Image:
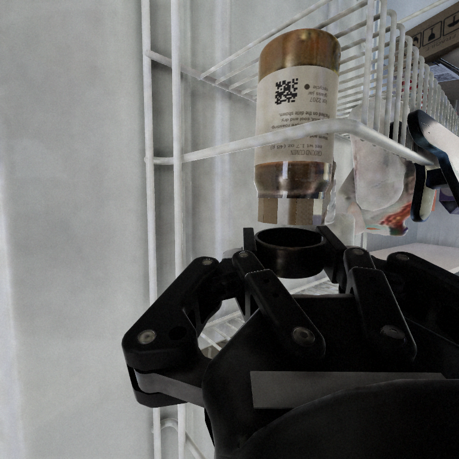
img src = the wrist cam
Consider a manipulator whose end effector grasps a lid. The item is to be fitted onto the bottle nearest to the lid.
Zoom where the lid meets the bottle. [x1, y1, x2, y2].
[210, 160, 340, 290]
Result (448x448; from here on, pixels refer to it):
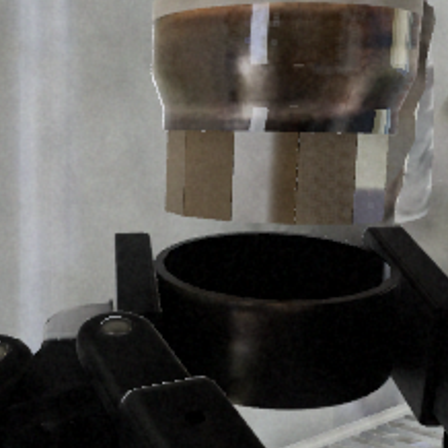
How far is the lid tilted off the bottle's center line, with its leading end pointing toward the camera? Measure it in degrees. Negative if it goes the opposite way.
10
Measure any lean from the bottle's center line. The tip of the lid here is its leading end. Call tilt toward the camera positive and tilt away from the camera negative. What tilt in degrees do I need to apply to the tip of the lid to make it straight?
-10°
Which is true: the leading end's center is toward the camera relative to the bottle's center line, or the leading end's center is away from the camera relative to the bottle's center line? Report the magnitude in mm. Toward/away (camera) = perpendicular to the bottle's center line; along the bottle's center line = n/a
Hard to tell from this view: somewhere between 6.0 mm toward and 14.0 mm away. I'd look again from closer, or from another side.
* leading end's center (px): [273, 262]
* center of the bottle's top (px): [272, 214]
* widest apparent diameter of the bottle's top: 216 px
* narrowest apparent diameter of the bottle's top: 17 px
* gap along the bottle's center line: 8.8 mm
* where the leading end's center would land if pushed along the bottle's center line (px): [275, 214]
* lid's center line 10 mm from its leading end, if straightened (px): [270, 316]
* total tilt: 10 degrees
